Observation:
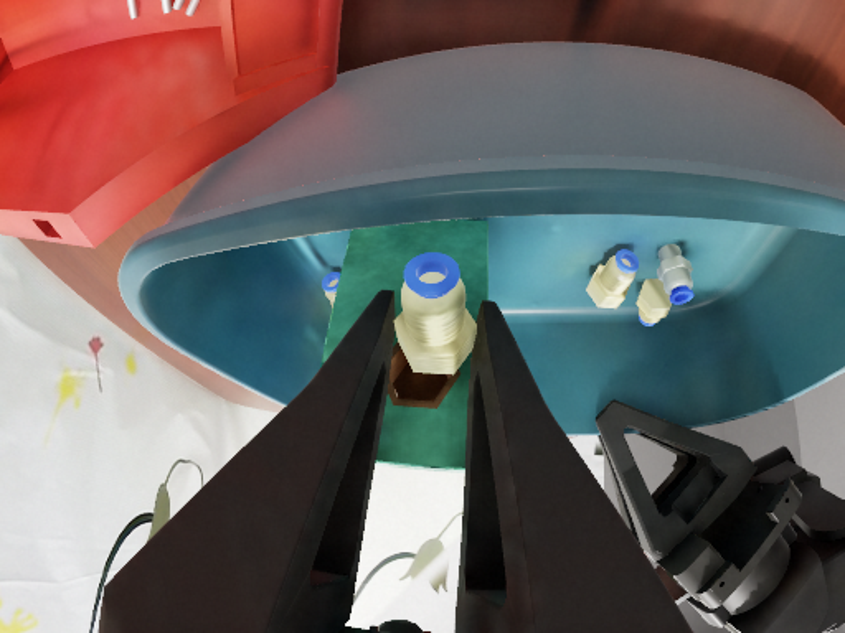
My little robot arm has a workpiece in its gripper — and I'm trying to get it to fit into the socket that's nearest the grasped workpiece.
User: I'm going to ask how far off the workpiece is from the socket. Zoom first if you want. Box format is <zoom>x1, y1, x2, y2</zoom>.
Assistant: <zoom>320, 210, 550, 440</zoom>
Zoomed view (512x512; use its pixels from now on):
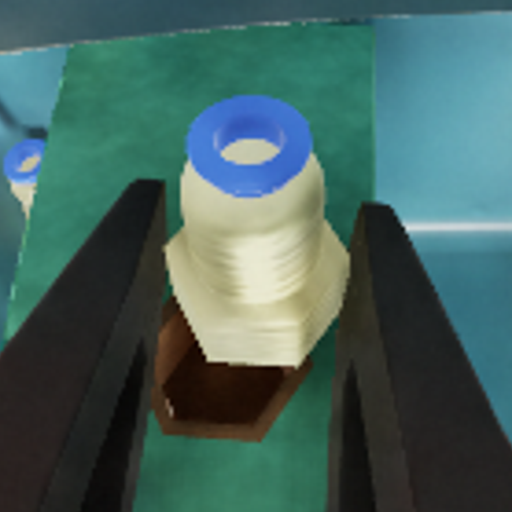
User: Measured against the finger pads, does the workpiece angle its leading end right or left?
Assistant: Right
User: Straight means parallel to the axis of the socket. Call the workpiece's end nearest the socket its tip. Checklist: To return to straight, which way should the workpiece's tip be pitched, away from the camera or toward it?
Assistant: The tip should be pitched 9.9° away from the camera.
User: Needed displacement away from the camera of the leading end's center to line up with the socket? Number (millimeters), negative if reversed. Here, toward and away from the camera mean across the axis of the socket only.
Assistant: 1.0
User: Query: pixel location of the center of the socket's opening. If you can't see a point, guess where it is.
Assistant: (219, 358)
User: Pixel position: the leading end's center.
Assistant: (259, 300)
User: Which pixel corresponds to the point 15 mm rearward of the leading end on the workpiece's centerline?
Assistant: (254, 215)
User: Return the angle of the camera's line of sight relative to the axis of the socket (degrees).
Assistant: 18.9
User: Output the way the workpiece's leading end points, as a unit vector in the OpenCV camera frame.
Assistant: [0.07, 0.60, 0.80]
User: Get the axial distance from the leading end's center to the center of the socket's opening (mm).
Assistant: 20.2
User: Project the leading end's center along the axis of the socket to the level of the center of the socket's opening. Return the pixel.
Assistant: (265, 358)
